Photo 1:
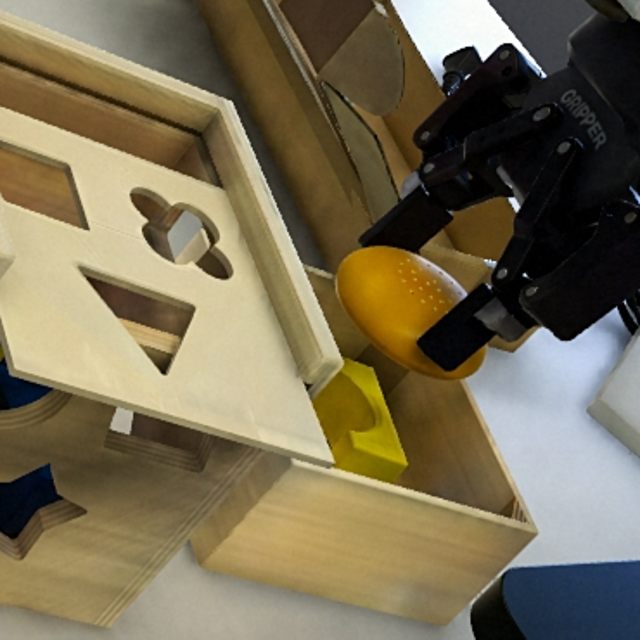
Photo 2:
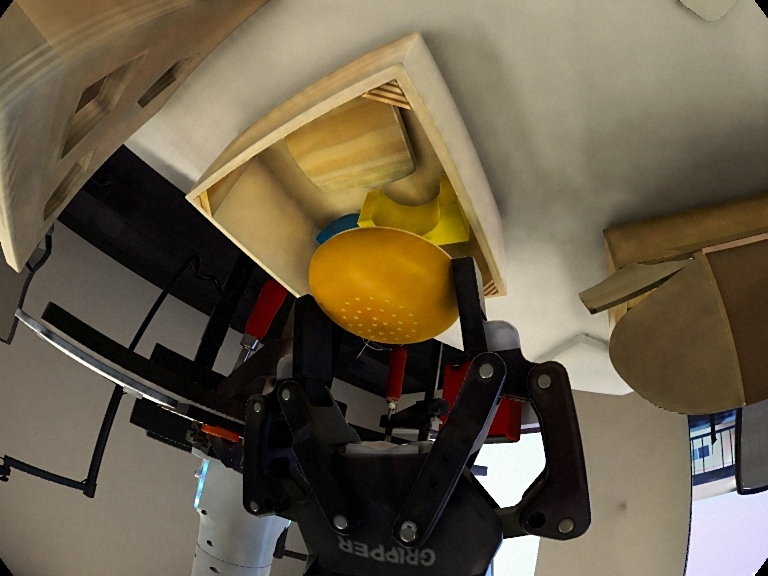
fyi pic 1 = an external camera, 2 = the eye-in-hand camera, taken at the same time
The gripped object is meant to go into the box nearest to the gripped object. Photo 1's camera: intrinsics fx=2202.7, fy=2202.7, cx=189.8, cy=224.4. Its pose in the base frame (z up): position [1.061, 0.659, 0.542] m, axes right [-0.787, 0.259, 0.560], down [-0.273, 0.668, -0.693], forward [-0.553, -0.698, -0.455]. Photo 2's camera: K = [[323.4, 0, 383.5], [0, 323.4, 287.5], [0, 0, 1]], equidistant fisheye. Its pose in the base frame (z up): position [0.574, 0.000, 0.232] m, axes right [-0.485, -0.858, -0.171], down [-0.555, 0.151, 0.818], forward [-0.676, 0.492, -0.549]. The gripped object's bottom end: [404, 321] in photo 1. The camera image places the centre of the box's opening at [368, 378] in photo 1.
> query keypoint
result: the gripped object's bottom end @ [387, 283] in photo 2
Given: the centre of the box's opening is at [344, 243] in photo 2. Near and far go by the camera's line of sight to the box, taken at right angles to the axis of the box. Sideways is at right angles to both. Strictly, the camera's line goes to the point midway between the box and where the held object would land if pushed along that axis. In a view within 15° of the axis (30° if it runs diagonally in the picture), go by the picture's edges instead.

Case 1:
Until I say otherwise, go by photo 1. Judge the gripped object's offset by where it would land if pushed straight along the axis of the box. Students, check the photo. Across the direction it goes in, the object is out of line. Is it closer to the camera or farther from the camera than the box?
Farther
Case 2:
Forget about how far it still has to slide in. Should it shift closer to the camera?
Yes
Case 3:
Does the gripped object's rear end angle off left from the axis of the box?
Yes
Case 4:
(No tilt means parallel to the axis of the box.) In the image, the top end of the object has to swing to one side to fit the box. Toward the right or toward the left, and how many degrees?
Toward the right, 3.5°
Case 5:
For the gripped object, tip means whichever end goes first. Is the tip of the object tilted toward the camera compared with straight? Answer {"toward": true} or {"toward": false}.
{"toward": false}
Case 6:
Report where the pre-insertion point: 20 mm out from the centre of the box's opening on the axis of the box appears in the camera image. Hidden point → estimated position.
[398, 346]
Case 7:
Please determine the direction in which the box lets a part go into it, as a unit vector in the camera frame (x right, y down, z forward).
[-0.56, 0.69, 0.45]
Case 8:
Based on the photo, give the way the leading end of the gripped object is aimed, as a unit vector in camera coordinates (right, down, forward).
[-0.50, 0.72, 0.48]
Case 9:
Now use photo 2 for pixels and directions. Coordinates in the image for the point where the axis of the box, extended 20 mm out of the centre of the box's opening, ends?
[334, 275]
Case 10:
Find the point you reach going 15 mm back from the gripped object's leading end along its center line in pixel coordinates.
[381, 309]
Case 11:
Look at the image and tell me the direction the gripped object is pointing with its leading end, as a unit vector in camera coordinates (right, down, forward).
[0.19, -0.77, 0.60]
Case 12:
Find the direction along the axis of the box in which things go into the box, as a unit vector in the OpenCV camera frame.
[0.17, -0.82, 0.55]
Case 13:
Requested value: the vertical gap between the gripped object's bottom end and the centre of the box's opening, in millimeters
18.6
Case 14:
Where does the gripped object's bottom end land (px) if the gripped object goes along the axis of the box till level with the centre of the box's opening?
[394, 252]
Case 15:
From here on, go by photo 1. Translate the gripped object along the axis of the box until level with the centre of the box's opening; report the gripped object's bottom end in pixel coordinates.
[377, 351]
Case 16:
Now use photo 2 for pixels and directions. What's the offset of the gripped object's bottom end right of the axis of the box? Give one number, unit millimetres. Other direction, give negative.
24.6
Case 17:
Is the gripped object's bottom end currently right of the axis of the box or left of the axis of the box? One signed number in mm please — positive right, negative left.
24.6
